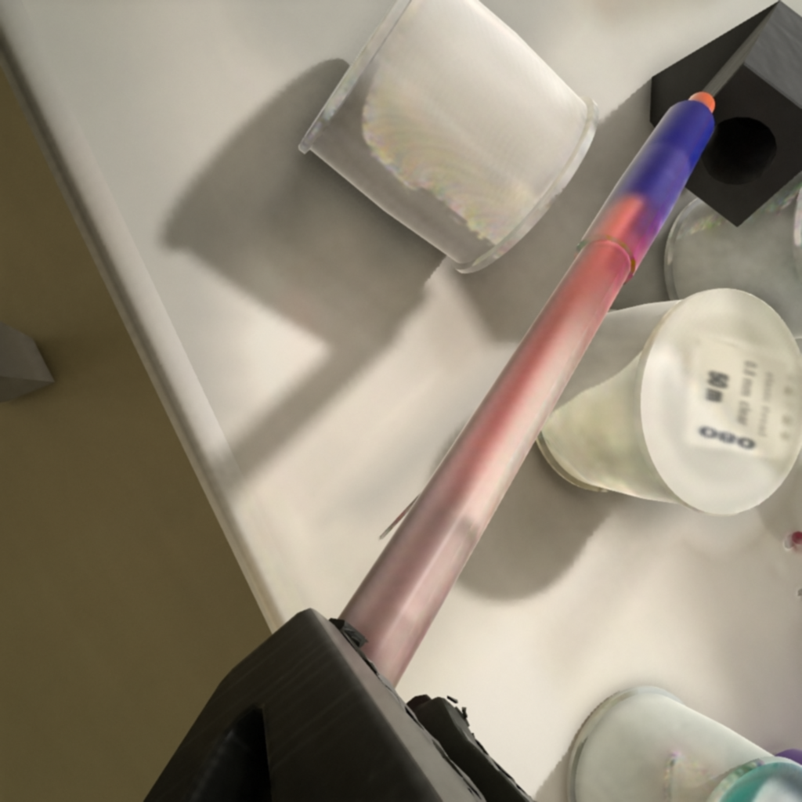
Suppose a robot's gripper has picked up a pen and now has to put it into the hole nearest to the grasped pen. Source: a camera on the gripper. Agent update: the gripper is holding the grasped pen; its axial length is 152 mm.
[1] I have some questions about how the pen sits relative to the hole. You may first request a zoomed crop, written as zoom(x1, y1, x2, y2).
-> zoom(472, 0, 802, 330)
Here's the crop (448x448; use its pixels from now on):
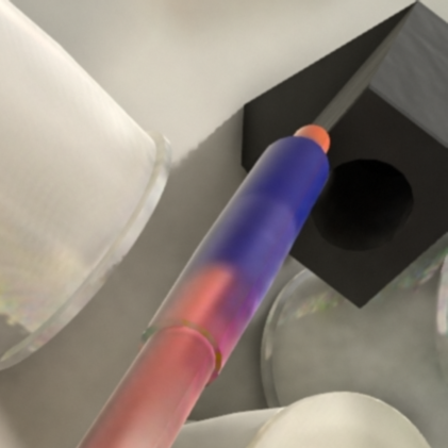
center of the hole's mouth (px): (360, 206)
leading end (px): (312, 139)
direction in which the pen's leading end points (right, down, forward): [0.49, -0.65, 0.58]
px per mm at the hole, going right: 6.3
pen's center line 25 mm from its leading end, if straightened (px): (267, 212)
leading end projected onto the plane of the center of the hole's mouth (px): (326, 116)
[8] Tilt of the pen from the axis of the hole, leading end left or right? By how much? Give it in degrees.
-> 0°
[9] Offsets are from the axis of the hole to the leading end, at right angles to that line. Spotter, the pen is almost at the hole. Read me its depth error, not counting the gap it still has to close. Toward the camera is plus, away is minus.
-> +11.1 mm
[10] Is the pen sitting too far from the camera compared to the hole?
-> No
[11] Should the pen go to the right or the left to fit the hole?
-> It should go to the right.
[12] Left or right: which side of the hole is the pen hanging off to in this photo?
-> left
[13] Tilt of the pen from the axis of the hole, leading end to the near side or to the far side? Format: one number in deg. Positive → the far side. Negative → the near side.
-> 1
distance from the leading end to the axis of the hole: 16.0 mm
